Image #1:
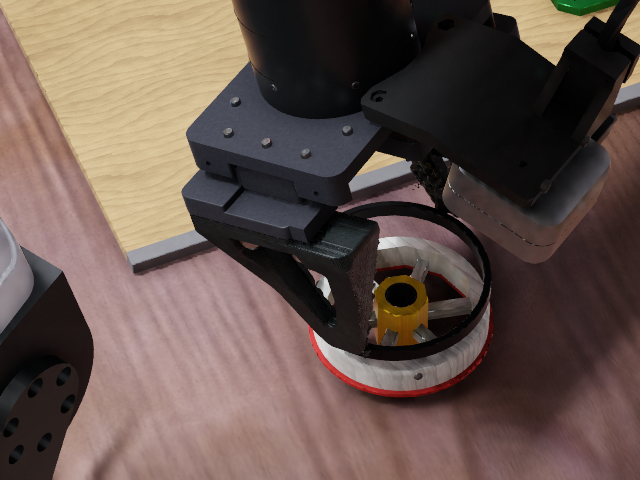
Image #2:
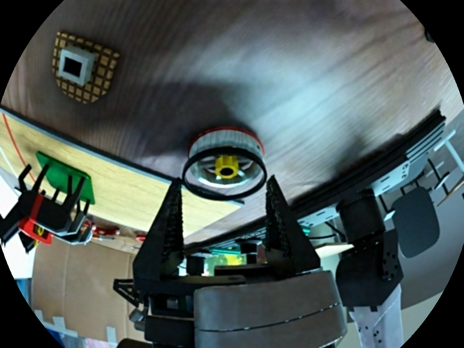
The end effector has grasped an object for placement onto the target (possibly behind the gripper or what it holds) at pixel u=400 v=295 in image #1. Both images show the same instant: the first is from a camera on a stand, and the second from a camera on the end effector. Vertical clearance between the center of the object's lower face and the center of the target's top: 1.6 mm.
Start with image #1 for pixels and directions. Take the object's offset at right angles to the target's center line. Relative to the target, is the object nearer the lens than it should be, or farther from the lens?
Farther
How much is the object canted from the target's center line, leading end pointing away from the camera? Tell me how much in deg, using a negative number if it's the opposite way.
0
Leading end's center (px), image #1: [393, 284]
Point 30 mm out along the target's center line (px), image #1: [401, 242]
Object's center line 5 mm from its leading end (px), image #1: [393, 275]
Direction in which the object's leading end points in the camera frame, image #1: [0.02, 0.65, 0.76]
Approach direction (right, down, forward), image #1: [0.01, 0.65, 0.76]
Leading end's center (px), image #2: [224, 176]
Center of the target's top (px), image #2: [226, 171]
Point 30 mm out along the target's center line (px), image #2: [227, 204]
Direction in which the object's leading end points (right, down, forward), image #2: [-0.05, -0.81, 0.59]
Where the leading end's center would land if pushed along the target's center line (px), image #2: [224, 174]
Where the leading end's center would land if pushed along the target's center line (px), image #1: [393, 286]
